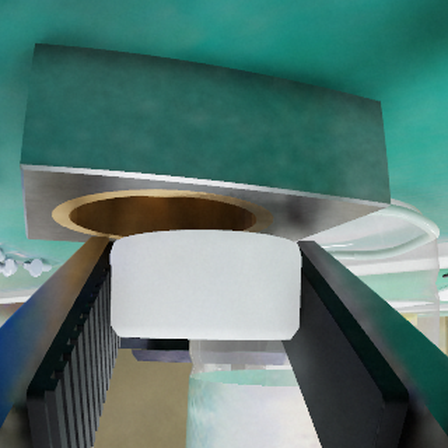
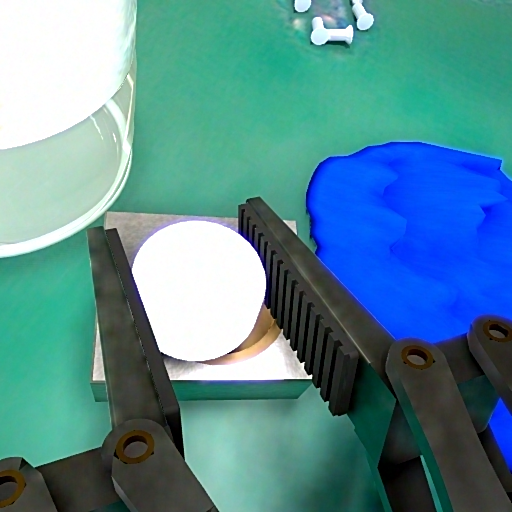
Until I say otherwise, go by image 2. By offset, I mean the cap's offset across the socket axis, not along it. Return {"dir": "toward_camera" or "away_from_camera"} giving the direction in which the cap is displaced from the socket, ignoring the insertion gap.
{"dir": "toward_camera"}

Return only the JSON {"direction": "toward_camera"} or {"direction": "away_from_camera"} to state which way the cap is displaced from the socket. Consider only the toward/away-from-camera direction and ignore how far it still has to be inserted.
{"direction": "toward_camera"}

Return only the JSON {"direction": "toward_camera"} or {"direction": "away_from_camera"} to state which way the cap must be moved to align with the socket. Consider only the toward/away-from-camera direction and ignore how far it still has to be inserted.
{"direction": "away_from_camera"}

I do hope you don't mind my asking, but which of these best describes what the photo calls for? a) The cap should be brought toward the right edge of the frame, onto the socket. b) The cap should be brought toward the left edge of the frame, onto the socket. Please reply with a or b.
a

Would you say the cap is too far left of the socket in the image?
Yes
